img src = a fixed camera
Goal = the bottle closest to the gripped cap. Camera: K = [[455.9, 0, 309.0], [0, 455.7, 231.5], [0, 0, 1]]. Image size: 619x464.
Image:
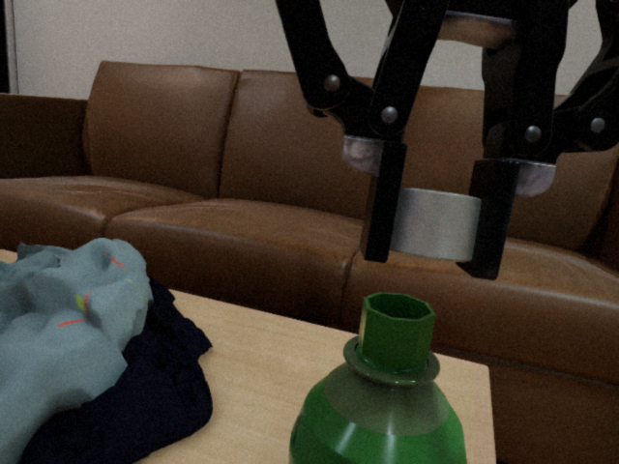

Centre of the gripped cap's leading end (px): (424, 254)
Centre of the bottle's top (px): (398, 305)
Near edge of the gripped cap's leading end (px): (425, 258)
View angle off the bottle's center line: 68 degrees
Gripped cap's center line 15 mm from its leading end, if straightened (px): (431, 210)
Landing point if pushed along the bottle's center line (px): (416, 305)
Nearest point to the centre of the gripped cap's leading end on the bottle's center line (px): (406, 253)
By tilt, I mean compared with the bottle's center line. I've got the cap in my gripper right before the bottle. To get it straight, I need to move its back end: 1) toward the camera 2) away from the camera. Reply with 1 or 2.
1
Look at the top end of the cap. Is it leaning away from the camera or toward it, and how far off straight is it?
Away from the camera, 11 degrees
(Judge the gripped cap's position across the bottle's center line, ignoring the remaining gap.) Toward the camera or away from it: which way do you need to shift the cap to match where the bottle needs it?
Toward
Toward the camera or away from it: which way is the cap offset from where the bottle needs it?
Away
